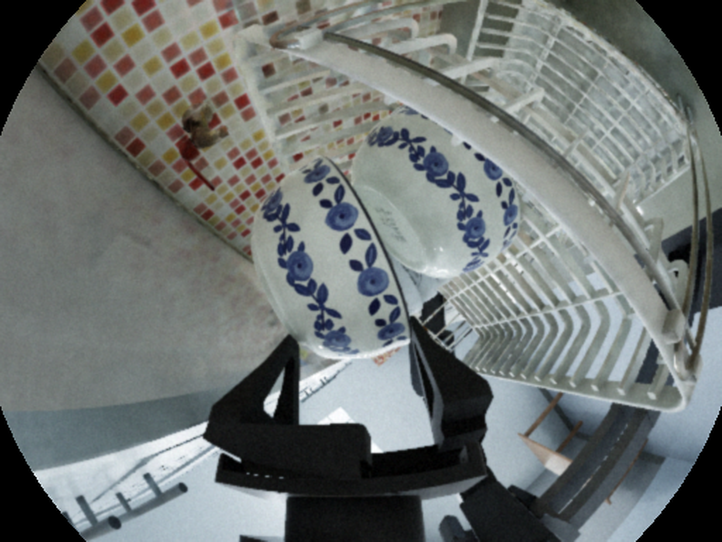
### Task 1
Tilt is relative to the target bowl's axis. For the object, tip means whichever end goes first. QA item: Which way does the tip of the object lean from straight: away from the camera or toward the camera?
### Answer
The tip leans 1.7° toward the camera.
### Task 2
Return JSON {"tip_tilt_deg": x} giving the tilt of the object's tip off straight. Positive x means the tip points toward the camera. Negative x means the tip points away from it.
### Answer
{"tip_tilt_deg": 1.7}
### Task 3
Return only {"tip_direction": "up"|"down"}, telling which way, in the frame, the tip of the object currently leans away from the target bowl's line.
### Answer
{"tip_direction": "down"}
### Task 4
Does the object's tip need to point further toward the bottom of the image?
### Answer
No
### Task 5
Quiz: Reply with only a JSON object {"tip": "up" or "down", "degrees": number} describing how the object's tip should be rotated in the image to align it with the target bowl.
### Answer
{"tip": "up", "degrees": 13.5}
